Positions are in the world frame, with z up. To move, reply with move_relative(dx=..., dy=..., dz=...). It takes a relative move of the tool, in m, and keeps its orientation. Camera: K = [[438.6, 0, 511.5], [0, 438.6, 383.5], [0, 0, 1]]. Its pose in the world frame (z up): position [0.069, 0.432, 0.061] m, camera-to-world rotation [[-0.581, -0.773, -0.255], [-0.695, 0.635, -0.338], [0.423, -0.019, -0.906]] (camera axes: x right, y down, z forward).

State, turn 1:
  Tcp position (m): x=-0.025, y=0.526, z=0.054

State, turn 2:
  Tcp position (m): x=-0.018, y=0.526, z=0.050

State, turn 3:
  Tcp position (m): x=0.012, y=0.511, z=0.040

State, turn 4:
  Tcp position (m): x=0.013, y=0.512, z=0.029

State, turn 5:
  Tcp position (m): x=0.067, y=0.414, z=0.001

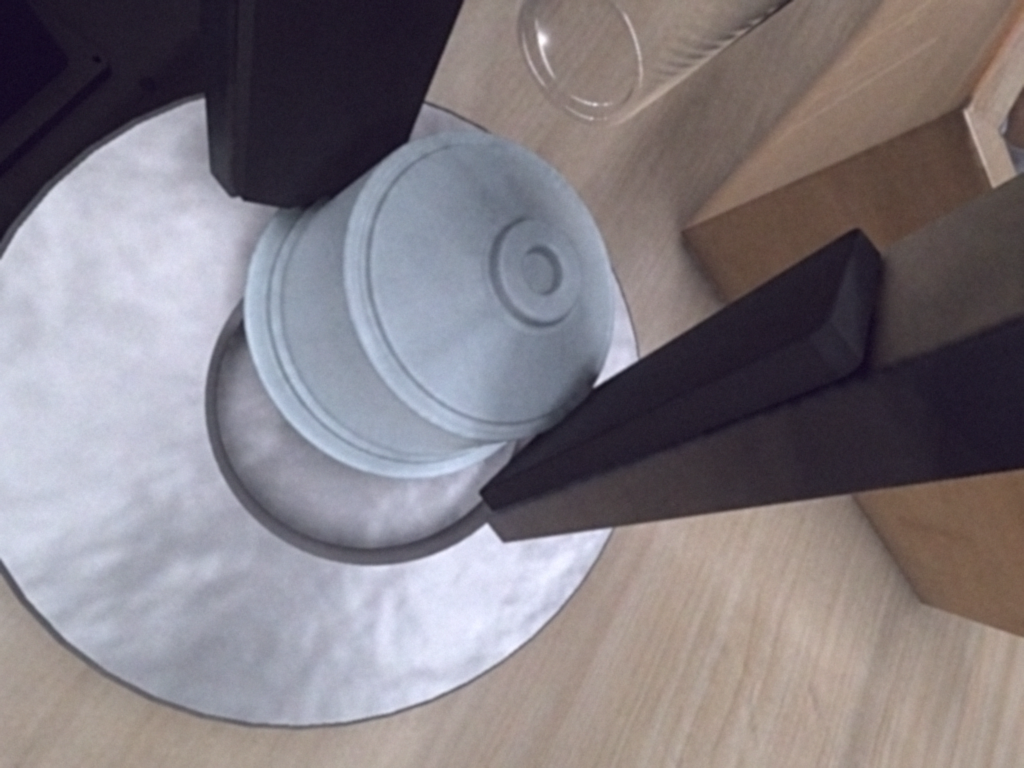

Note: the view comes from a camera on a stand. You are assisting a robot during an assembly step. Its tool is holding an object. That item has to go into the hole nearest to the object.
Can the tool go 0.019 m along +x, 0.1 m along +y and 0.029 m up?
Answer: move_relative(dx=0.019, dy=0.100, dz=0.029)
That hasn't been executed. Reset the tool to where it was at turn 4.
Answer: move_relative(dx=-0.054, dy=0.098, dz=0.028)
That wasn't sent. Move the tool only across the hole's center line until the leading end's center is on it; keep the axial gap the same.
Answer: move_relative(dx=-0.008, dy=0.011, dz=0.000)
